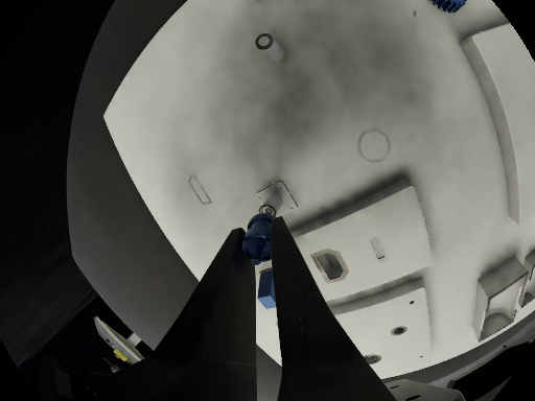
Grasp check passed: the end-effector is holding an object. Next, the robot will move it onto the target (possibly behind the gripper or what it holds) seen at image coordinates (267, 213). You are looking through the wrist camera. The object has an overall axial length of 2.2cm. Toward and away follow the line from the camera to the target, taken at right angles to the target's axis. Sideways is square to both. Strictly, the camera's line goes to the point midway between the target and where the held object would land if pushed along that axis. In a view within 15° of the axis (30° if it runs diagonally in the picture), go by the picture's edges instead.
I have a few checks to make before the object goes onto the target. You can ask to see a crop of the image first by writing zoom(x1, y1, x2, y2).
zoom(220, 180, 330, 290)
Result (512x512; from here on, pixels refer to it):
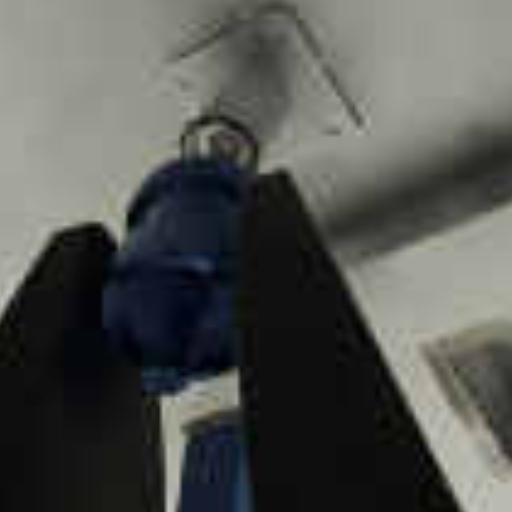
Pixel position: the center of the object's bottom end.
[208, 222]
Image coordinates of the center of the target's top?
[217, 155]
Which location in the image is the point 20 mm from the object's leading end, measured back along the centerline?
[168, 360]
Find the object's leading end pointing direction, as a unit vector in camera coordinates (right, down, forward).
[0.14, -0.41, 0.90]
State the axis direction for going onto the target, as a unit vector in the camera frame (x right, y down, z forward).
[0.31, -0.35, 0.88]
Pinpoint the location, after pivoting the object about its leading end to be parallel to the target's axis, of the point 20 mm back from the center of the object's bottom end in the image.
[122, 344]
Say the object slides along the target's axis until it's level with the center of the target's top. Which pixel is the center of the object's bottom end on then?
[240, 177]
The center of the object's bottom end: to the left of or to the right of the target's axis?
right
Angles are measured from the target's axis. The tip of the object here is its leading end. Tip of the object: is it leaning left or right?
Left.
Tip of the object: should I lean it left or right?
Right.
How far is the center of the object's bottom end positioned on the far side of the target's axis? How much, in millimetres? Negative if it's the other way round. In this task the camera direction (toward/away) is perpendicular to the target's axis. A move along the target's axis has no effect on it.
0.5
